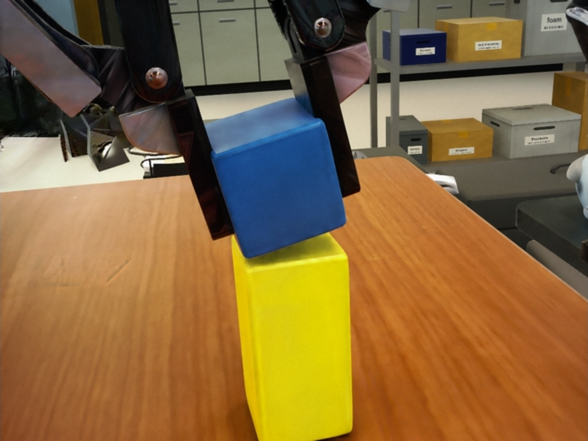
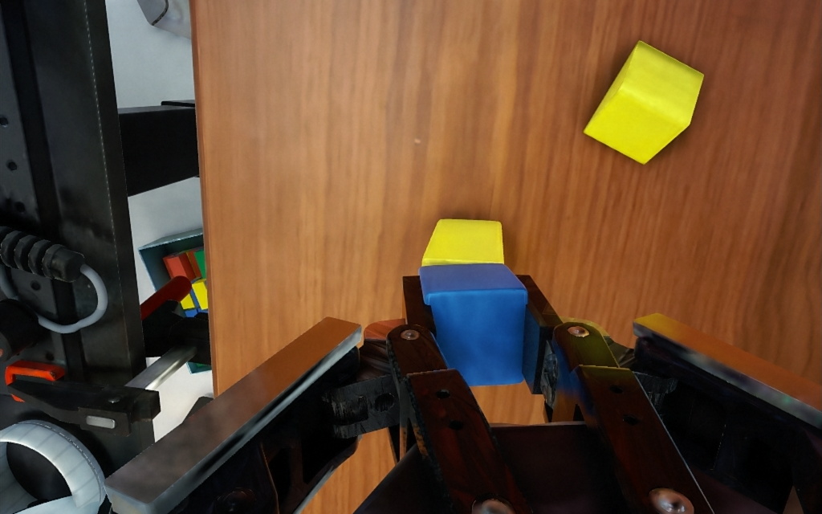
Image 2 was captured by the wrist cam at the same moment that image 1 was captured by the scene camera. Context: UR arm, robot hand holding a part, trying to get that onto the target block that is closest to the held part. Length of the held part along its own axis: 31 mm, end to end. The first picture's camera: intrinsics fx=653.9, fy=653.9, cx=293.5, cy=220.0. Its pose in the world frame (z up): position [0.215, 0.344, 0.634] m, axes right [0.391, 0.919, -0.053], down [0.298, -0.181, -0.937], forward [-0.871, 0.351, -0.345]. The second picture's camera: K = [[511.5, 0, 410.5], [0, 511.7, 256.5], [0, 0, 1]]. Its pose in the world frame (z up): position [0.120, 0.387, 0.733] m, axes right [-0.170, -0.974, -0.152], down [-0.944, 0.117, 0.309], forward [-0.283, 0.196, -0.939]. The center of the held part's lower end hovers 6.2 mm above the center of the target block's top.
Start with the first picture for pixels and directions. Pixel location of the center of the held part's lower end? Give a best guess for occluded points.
(284, 222)
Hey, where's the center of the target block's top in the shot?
(286, 242)
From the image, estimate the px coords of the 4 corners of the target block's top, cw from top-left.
(229, 231), (321, 219), (349, 254), (245, 269)
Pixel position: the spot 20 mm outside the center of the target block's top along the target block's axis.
(282, 176)
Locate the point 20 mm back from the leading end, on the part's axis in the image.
(267, 159)
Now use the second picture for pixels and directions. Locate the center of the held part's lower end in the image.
(460, 304)
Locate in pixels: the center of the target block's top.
(461, 299)
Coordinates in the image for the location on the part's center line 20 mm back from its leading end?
(470, 326)
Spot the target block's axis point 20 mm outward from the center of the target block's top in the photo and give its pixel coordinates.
(457, 323)
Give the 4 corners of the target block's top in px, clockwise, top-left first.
(421, 258), (504, 262), (500, 338), (420, 333)
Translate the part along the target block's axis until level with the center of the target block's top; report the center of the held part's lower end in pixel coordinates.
(461, 298)
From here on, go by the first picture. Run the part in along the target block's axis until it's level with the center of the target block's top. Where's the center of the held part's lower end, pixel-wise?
(286, 243)
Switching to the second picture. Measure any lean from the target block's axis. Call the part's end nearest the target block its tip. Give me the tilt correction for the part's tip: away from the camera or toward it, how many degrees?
Toward the camera, 5°
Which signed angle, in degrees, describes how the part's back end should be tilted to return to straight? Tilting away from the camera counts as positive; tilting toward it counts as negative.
+5°
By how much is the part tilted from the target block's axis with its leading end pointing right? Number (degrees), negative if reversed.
-11
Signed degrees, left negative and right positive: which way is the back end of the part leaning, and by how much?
+11°
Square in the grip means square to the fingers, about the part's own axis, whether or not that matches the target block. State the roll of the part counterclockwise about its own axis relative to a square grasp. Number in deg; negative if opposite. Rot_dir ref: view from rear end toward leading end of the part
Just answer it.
2
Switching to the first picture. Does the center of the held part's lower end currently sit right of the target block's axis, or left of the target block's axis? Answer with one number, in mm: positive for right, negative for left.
-0.1
